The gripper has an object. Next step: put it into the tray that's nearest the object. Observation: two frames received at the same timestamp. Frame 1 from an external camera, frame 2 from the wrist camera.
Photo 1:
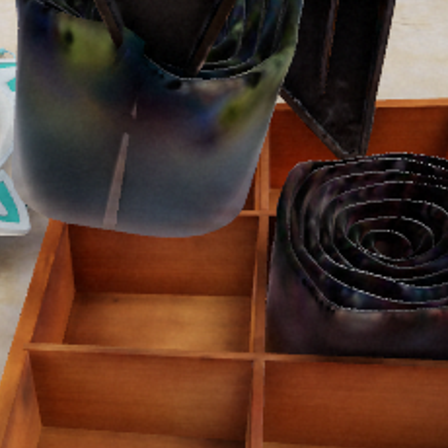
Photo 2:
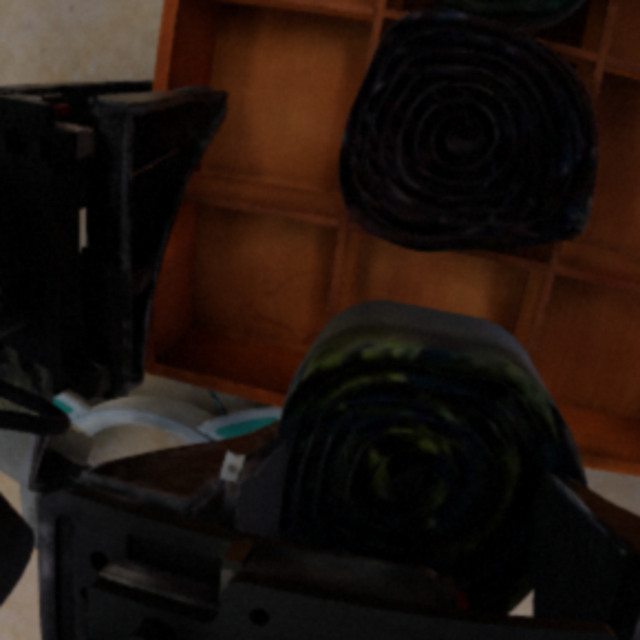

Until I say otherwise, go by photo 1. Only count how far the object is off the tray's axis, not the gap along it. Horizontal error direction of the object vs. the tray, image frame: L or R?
L
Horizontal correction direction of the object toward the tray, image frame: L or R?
R
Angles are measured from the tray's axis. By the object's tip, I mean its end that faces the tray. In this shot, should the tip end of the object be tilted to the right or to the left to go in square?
It should be tilted to the right.
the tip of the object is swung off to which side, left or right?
left
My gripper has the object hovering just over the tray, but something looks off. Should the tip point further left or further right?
Further right.
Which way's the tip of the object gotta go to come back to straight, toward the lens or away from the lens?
Toward
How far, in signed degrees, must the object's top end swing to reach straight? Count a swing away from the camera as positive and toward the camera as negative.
+4.3°
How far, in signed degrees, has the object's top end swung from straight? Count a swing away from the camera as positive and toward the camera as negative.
-4.3°
